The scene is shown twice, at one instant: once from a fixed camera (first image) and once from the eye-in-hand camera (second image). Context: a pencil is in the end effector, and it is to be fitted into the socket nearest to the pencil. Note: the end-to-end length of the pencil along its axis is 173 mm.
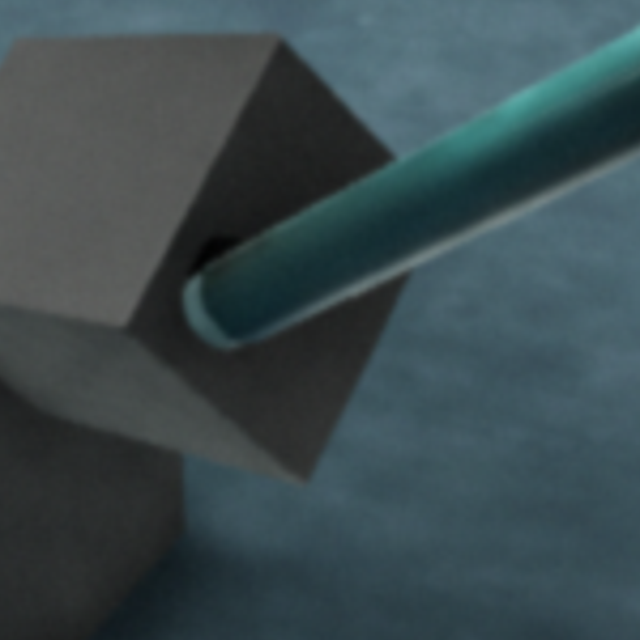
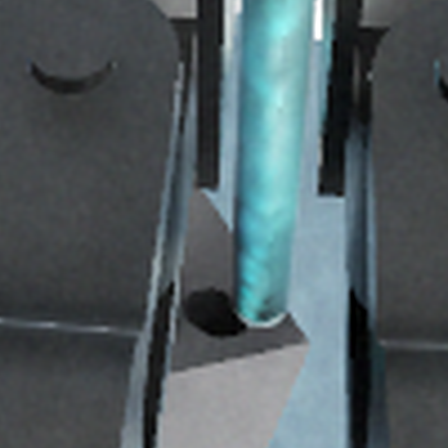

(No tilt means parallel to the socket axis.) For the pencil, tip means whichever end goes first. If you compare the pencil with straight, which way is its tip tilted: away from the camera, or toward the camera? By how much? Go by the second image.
Away from the camera, 27 degrees
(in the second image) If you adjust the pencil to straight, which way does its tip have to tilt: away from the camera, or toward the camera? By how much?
Toward the camera, 27 degrees
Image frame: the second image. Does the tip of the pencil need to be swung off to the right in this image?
No.
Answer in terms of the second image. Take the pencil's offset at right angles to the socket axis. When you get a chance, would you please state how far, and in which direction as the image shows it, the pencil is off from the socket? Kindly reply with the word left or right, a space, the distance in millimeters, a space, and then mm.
right 4.3 mm
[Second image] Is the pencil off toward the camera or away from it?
away
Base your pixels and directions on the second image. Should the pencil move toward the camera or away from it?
toward
